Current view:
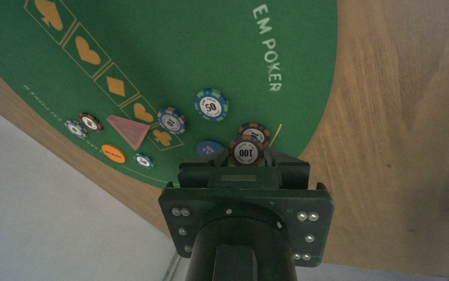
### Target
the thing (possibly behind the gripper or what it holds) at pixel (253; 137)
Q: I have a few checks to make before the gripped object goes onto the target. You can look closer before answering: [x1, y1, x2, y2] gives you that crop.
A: [190, 100, 290, 200]
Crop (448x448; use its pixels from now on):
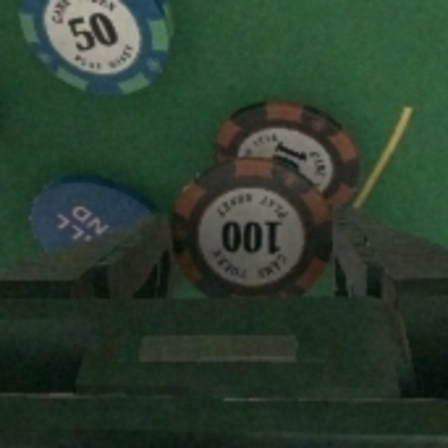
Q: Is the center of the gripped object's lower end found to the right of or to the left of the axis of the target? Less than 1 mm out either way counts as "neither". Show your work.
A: Leading end at [251, 232], target at [284, 166]
Gap along the axis ≈ 26.1 mm
Pushed straight on, it lands at [272, 164]
Its miss has a component of 11.6 px left
Scale that way ≈ 3.76 px/mm
Offset = 11.6 / 3.76 = 3.1 mm
So: Left
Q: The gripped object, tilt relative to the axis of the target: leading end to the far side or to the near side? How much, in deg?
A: Far side, 26°
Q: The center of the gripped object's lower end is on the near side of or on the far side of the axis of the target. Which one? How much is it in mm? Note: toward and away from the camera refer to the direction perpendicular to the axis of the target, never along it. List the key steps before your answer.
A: Leading end at [251, 232], target at [284, 166]
Gap along the axis ≈ 26.1 mm
Pushed straight on, it lands at [272, 164]
Its miss has a component of 1.9 px to the far side
Scale that way ≈ 2.76 px/mm
Offset = 1.9 / 2.76 = 0.7 mm
So: Far side, 0.7 mm
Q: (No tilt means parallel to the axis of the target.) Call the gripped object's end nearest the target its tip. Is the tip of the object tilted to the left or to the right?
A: The tip is tilted to the left.
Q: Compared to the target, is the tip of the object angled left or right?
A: Left.
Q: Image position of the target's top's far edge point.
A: [268, 215]
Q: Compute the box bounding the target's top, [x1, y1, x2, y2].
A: [212, 106, 360, 218]
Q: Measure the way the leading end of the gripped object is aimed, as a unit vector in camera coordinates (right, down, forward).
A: [0.14, -0.30, 0.94]
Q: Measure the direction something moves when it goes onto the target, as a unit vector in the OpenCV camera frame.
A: [0.30, -0.66, 0.69]
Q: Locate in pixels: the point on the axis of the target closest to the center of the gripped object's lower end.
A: [263, 234]
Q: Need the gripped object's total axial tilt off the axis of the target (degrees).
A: 27°
